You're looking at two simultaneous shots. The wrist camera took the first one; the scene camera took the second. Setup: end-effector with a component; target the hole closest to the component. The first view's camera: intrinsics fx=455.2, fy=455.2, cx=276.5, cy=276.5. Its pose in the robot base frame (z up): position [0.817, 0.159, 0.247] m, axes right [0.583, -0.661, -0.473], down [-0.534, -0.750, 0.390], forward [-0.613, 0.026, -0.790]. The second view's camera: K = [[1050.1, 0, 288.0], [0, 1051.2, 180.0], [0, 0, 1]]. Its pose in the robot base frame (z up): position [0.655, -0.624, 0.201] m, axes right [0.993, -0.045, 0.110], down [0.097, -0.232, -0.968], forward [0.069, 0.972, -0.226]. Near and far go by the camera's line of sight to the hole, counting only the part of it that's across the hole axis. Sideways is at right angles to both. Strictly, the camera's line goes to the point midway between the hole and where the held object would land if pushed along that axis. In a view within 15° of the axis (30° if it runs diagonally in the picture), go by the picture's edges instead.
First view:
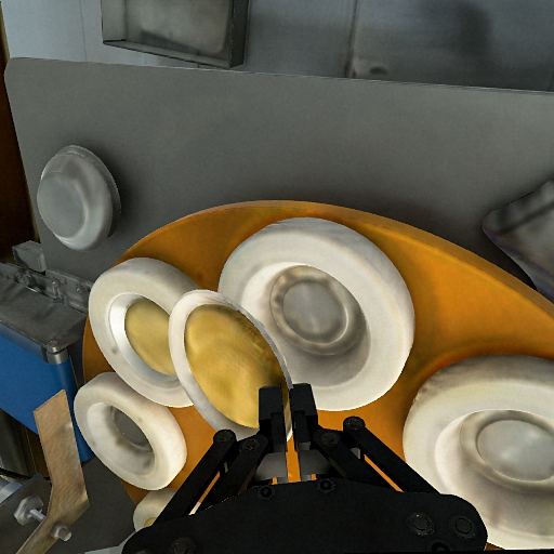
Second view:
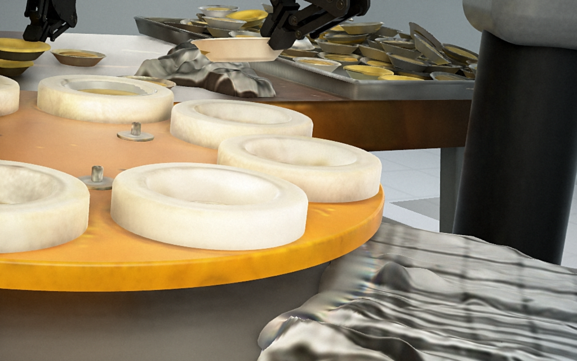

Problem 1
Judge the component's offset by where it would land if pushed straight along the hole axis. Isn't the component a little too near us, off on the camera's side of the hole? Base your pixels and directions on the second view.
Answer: No
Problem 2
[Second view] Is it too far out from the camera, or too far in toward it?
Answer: Too far out from the camera, 8.5 mm.
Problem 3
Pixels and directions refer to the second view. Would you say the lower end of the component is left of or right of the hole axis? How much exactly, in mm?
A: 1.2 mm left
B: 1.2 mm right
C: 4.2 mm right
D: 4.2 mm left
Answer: D
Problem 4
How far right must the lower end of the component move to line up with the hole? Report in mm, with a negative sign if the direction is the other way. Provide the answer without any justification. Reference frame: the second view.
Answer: 4.2
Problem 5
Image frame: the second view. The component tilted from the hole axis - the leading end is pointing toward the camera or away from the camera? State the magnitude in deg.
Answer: 8.9 deg toward
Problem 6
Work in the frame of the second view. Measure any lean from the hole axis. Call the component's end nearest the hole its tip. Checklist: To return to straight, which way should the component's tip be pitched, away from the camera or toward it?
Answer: The tip should be pitched 8.9° away from the camera.
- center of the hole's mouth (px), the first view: (302, 328)
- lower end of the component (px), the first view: (247, 358)
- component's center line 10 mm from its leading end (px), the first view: (232, 368)
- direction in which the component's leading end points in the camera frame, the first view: [0.64, -0.33, 0.70]
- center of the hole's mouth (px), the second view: (242, 113)
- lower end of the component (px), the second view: (242, 60)
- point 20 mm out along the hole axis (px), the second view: (245, 86)
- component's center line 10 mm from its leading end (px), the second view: (242, 47)
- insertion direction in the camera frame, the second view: [-0.11, 0.97, 0.23]
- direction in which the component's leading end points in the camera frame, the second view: [0.02, 1.00, 0.08]
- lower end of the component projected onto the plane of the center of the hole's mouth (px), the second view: (237, 111)
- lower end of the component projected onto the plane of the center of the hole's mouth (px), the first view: (286, 319)
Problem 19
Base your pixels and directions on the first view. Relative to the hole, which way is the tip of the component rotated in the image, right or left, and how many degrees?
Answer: Right, 9.7 degrees
